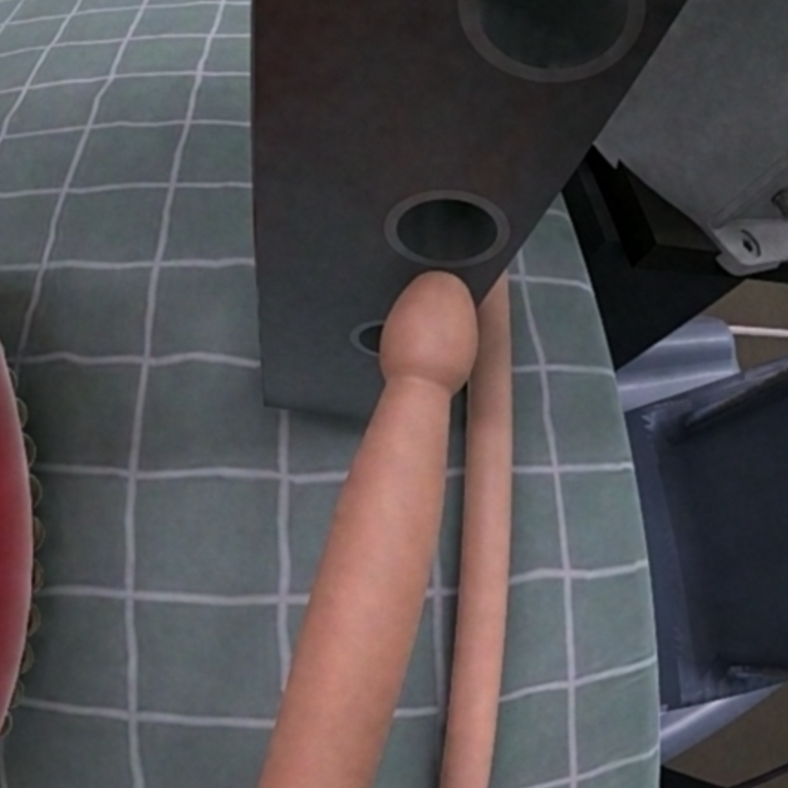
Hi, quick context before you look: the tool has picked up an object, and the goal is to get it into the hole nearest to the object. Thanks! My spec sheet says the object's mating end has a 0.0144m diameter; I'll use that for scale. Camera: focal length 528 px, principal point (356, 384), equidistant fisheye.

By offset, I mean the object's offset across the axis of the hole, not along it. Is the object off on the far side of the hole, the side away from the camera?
Yes

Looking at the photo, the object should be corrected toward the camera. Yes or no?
Yes

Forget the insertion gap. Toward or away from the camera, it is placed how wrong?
Too far away from the camera

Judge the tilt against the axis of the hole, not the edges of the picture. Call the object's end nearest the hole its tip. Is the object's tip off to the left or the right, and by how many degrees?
The right, 9°

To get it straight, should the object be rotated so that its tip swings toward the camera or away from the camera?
Away from the camera
